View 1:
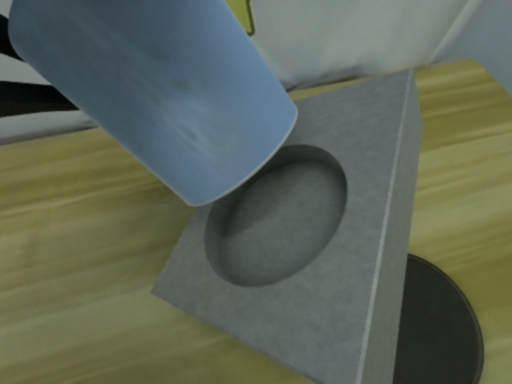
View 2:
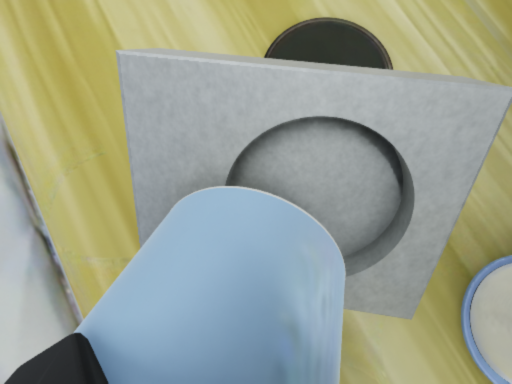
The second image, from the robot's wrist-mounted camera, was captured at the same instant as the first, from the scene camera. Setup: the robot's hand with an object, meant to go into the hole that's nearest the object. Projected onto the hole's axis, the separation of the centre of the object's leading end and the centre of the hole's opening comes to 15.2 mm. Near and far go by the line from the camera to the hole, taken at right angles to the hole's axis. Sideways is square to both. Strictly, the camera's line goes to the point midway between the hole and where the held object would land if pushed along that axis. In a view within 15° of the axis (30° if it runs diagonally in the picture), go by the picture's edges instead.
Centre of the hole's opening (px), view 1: (265, 205)
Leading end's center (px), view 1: (237, 152)
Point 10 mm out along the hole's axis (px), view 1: (255, 194)
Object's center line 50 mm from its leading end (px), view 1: (171, 77)
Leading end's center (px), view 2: (249, 261)
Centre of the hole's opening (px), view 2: (314, 209)
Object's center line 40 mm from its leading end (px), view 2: (215, 351)
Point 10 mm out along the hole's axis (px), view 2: (315, 221)
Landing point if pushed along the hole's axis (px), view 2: (254, 241)
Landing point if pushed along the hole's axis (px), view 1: (252, 168)
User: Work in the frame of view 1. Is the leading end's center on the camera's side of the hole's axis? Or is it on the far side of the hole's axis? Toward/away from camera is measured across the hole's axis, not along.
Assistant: Far side
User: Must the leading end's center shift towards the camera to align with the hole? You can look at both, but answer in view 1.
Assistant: Yes
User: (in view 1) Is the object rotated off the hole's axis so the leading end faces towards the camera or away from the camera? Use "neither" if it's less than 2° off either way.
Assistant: Towards
